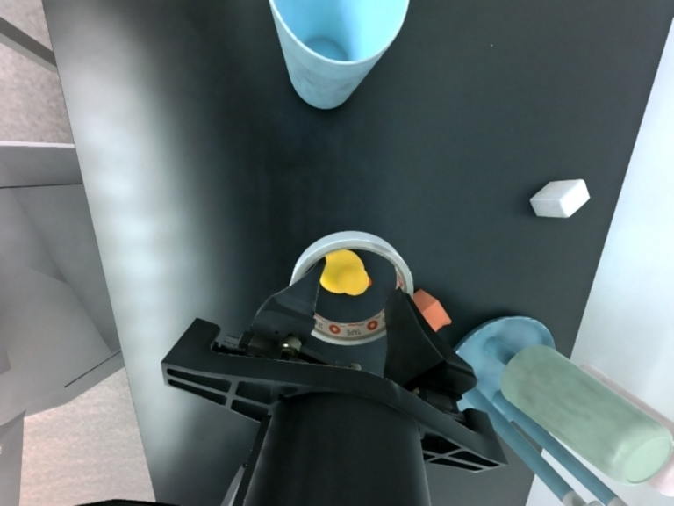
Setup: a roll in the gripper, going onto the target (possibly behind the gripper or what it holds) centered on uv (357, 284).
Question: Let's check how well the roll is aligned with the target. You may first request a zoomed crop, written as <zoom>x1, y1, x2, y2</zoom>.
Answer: <zoom>240, 160, 420, 340</zoom>
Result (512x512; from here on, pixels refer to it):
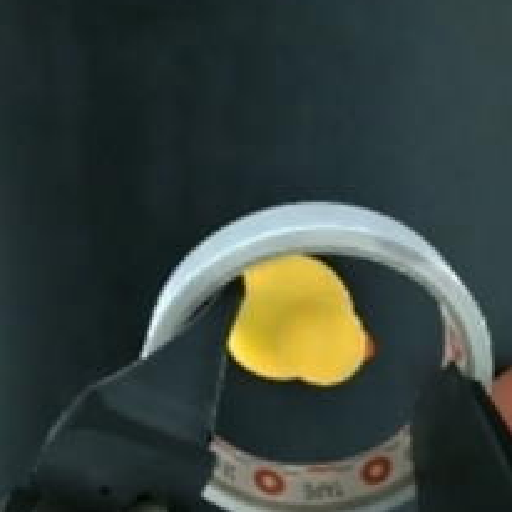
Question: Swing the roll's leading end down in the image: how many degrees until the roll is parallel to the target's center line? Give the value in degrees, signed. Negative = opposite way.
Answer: 11
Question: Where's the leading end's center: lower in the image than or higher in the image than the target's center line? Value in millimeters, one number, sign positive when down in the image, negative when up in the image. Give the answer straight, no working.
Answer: -7.0
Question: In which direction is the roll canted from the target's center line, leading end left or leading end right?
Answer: Right
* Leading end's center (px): (311,356)
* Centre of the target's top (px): (334,354)
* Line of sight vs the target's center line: 27°
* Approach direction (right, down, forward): [-0.18, -0.22, 0.96]
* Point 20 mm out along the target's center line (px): (353,380)
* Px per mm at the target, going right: 3.1
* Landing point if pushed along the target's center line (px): (297,335)
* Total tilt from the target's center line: 13°
